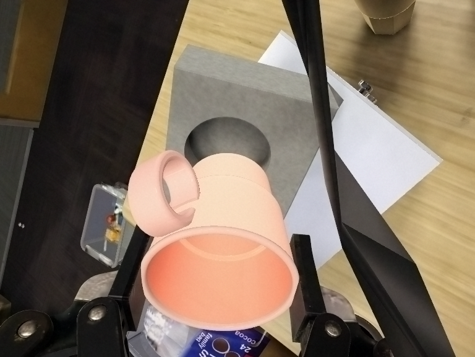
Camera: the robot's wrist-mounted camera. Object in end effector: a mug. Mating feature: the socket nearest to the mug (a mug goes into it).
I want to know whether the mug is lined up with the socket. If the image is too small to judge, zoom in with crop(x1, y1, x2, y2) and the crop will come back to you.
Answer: crop(140, 80, 410, 350)
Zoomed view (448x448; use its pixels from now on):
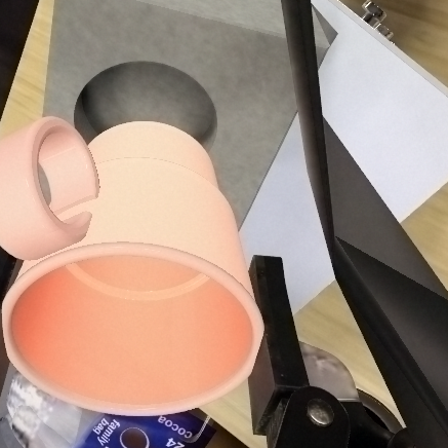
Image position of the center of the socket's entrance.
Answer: x=145, y=126
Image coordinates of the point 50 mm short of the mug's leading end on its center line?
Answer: x=136, y=291
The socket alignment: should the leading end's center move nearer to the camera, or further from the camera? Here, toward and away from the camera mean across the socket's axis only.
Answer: Nearer
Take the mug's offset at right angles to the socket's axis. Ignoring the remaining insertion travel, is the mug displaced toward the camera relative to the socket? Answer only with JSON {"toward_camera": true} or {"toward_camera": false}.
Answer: {"toward_camera": false}
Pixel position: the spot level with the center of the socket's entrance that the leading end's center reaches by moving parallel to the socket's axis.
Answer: x=149, y=149
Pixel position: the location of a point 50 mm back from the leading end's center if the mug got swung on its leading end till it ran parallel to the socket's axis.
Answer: x=131, y=301
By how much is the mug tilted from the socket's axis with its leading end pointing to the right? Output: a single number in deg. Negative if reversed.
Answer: -0.9
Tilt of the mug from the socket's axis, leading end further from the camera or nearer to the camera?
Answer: Further
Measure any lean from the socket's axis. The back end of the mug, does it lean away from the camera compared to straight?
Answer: No
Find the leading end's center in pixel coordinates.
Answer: x=146, y=178
